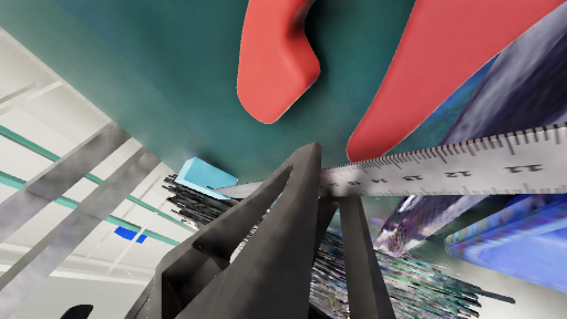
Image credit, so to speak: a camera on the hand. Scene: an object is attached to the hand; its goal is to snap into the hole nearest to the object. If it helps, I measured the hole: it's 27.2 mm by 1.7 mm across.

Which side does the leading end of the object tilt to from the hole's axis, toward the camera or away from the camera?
Away
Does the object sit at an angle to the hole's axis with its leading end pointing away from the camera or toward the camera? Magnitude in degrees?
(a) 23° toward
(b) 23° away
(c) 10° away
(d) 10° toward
c
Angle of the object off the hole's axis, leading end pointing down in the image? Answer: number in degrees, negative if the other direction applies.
1
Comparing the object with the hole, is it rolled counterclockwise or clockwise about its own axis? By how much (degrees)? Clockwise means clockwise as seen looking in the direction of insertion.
Clockwise, 1°
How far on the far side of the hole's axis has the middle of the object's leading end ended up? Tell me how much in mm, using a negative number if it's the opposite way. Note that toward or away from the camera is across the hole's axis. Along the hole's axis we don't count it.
-7.9
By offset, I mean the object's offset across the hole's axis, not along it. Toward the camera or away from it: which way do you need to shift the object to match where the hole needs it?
Away
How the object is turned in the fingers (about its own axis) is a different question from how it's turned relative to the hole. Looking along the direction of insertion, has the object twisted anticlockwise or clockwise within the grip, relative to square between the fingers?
anticlockwise
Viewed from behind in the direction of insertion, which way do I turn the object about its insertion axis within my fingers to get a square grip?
Clockwise
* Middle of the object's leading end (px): x=223, y=193
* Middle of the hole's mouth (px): x=215, y=190
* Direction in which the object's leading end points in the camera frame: [-0.57, 0.18, 0.80]
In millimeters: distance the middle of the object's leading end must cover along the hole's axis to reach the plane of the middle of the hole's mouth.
Can't tell exactly at this size: about 27 to 55 mm. A closer look would help.
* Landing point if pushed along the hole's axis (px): x=209, y=193
